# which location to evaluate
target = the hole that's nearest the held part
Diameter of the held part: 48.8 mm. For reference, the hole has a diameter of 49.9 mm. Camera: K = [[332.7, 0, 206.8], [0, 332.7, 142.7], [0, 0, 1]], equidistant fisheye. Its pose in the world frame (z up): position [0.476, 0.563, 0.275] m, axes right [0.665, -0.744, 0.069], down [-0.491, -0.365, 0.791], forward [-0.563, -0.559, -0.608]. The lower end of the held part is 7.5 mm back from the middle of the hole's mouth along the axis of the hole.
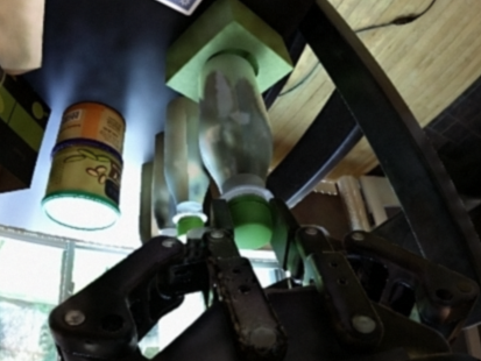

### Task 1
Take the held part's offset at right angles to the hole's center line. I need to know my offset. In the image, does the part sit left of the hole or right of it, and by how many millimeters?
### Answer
Left of it, 4.8 mm
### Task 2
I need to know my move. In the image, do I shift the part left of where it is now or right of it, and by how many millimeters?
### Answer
Right of it, 4.8 mm
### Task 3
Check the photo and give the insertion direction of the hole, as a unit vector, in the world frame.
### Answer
[0.00, 0.00, -1.00]
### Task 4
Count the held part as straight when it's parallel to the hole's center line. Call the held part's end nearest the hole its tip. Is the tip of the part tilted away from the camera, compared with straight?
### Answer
Yes
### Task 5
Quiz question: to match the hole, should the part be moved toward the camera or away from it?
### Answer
Toward it
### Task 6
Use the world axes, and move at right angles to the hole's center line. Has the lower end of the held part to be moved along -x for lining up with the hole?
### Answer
No
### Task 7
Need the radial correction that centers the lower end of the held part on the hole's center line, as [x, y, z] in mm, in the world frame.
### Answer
[5.3, -1.0, 0.0]
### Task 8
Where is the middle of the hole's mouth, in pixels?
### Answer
(231, 71)
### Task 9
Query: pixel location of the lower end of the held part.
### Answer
(227, 79)
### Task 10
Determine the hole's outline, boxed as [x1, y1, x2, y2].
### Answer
[202, 48, 259, 91]
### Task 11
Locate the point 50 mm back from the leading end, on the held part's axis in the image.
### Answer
(231, 110)
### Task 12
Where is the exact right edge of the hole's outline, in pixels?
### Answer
(259, 66)
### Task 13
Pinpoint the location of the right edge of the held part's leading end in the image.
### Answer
(254, 75)
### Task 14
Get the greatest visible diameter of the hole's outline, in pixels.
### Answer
57 px
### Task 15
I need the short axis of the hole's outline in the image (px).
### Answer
43 px
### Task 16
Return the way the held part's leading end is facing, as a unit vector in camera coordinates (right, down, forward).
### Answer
[-0.02, -0.62, 0.78]
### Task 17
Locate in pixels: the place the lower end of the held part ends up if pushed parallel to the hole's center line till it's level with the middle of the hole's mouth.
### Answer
(226, 74)
